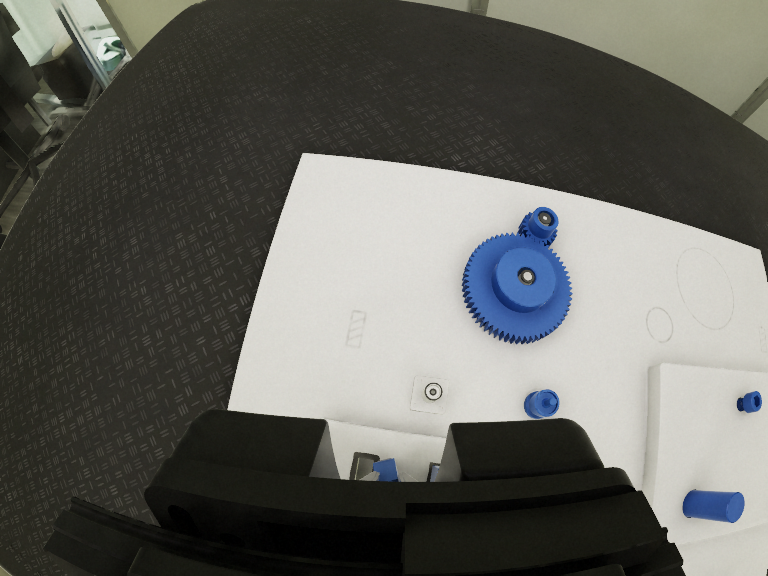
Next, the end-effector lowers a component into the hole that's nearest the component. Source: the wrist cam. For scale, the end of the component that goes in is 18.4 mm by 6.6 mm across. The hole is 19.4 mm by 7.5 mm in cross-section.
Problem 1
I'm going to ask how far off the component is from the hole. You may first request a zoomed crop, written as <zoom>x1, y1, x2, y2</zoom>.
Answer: <zoom>340, 410, 470, 540</zoom>
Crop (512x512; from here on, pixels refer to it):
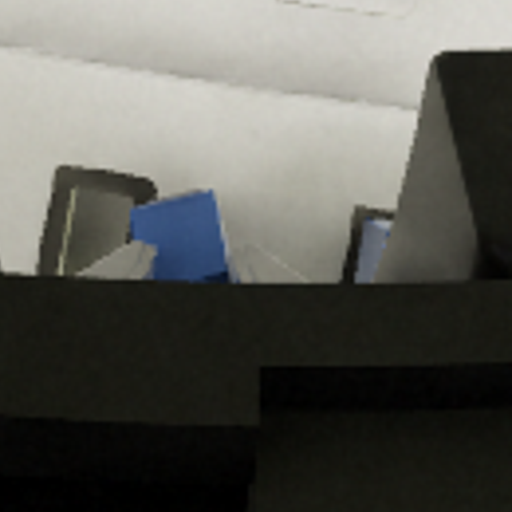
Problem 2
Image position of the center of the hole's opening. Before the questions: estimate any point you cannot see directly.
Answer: (89, 269)
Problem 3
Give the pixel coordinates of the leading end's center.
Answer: (193, 266)
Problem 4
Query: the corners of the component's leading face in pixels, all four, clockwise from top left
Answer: (147, 200), (202, 187), (239, 331), (185, 344)
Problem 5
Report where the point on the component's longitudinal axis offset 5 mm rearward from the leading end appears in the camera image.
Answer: (194, 276)
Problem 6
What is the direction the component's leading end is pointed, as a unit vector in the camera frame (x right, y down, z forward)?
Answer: [0.01, 0.25, 0.97]
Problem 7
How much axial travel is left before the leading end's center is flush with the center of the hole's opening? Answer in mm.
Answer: Can't tell exactly from nearly end-on: roughly 0 to 17 mm. A look from the side would help.
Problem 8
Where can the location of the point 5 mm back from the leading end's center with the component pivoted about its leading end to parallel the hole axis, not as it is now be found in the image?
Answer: (194, 271)
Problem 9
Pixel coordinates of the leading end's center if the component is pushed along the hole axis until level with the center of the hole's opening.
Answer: (193, 265)
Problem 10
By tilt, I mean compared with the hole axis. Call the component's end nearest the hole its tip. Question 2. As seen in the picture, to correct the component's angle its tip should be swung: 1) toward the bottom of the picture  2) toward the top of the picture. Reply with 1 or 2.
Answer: 1
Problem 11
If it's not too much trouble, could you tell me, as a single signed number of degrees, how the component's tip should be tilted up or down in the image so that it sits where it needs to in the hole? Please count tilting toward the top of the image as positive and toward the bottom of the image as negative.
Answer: -7°
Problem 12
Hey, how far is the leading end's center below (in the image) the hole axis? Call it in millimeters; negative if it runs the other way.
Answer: -1
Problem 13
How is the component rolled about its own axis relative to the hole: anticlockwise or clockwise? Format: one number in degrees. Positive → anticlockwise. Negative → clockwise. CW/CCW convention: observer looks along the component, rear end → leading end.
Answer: 23
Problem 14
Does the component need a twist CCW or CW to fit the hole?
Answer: It needs a 23° twist CW.
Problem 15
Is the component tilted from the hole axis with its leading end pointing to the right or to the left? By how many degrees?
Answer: 0°
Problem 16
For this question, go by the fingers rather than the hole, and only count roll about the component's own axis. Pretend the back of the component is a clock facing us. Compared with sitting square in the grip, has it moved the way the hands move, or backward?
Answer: It has moved backward, 15°.
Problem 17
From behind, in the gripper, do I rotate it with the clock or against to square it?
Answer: with
